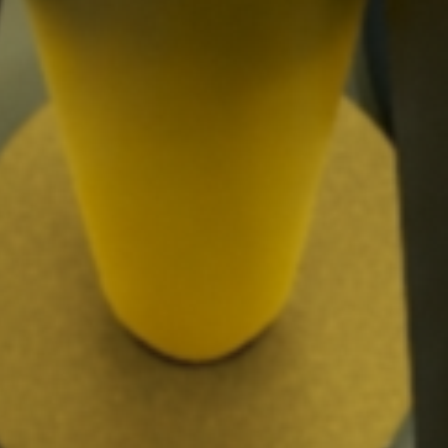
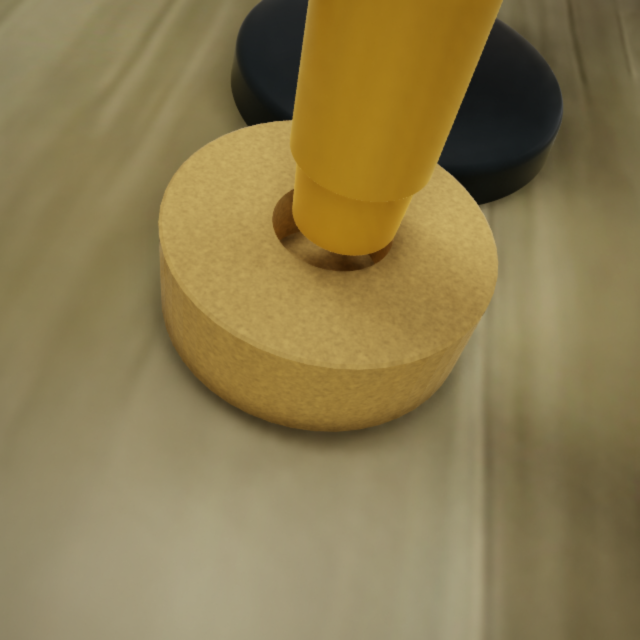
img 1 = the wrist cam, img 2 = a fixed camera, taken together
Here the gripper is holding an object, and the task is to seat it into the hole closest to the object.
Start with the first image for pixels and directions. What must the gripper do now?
Move the object 2.3 mm toward the top of the picture. Then slide it straight in.
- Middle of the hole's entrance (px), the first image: (197, 274)
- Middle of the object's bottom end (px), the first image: (198, 283)
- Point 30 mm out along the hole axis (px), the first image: (195, 223)
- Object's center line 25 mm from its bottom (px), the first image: (197, 241)
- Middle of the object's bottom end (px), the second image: (344, 217)
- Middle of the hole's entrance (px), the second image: (333, 224)
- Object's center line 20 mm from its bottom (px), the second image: (363, 147)
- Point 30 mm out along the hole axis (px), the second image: (360, 117)
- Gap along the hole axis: 4.0 mm
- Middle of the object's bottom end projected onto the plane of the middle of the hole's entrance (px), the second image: (341, 230)
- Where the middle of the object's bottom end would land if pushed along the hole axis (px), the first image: (198, 289)

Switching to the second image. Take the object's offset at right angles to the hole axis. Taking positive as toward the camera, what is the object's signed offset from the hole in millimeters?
+1.2 mm

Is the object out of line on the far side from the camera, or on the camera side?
On the camera side, 1.2 mm.
